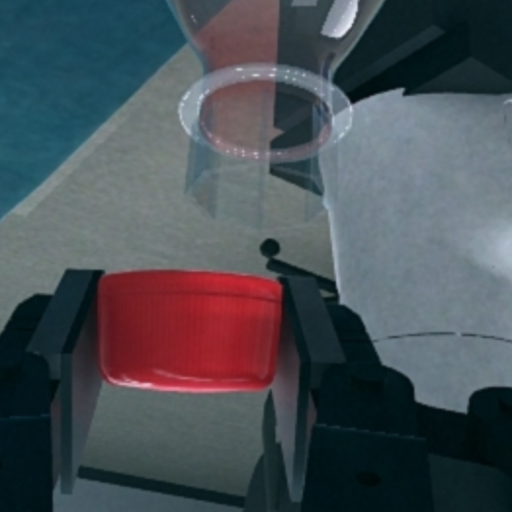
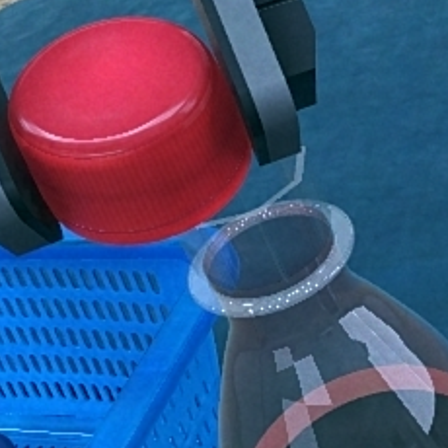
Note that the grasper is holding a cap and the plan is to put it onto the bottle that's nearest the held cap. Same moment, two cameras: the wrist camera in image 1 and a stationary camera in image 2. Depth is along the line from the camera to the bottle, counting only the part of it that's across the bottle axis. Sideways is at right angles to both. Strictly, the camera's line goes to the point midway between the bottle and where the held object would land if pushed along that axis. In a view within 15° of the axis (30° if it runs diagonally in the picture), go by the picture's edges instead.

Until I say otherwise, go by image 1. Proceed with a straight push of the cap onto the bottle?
Not yet. Tilt the cap's rear end 3° to the left and 15° toward the viewer, pivoting on its leading end. Move the cap 11.0 mm to the right and 8.3 mm toward the viewer. Then push it straight on.

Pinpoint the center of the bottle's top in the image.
[260, 200]

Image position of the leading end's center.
[190, 281]

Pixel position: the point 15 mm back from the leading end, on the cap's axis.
[187, 370]

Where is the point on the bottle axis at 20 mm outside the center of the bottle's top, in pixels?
[254, 310]

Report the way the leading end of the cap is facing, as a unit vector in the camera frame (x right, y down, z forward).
[0.03, -0.96, 0.27]

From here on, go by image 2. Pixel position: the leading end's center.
[150, 166]

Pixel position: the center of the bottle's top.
[235, 179]

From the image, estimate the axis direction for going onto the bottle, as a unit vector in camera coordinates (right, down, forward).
[0.22, 0.71, 0.67]

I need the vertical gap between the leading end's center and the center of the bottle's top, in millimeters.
12.7 mm

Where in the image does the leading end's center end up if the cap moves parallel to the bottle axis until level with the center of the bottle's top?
[184, 229]

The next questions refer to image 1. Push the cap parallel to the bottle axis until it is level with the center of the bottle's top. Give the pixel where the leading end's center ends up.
[197, 216]
